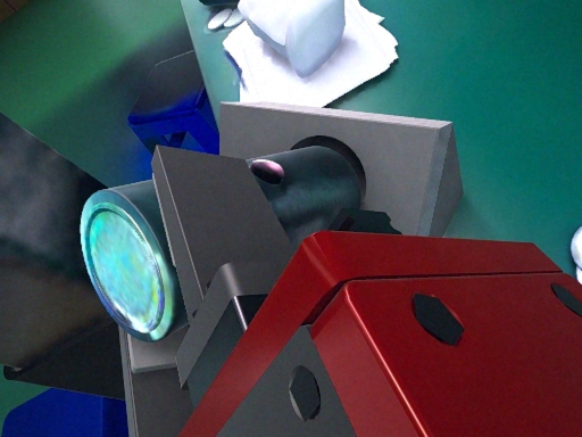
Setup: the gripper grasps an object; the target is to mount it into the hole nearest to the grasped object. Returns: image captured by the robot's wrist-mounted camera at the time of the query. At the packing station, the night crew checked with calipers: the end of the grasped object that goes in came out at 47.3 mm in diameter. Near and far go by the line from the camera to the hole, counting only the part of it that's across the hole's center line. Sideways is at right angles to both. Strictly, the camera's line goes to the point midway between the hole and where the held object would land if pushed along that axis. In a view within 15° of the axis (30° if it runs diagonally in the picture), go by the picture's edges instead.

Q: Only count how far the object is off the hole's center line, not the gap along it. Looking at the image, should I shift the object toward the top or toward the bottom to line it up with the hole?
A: Shift it toward the top of the image.

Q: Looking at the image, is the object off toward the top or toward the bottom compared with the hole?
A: It's off toward the bottom of the image.

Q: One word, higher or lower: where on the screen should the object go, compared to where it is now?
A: higher

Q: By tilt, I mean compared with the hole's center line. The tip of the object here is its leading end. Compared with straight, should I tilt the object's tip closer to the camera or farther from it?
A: Farther from the camera.

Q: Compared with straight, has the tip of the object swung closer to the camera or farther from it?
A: closer
